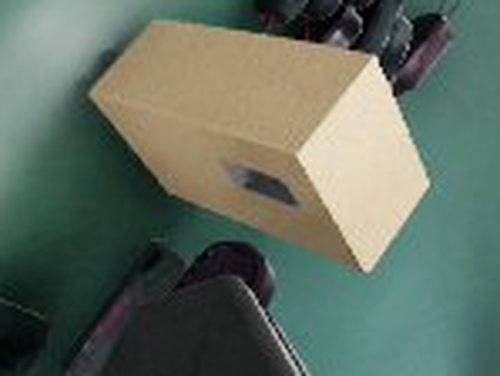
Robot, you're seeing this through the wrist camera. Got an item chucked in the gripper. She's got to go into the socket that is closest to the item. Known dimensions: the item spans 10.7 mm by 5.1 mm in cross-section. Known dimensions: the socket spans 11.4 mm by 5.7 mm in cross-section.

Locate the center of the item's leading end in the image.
[253, 251]
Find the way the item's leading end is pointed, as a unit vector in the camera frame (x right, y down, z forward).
[0.58, -0.79, 0.21]
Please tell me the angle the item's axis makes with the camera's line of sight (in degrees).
75
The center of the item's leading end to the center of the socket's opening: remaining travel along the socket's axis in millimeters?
9 mm
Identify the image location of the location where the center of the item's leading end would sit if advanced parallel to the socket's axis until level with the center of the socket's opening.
[292, 199]
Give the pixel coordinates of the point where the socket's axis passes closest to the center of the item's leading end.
[220, 233]
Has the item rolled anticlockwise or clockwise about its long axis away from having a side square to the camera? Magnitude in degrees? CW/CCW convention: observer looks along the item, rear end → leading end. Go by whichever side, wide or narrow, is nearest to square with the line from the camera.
34° anticlockwise
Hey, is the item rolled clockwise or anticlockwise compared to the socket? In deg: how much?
8° clockwise
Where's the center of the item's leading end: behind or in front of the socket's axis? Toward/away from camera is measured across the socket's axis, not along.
In front
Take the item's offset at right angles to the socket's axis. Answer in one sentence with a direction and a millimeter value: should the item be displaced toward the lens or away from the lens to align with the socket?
It should be displaced 3 mm away from the lens.
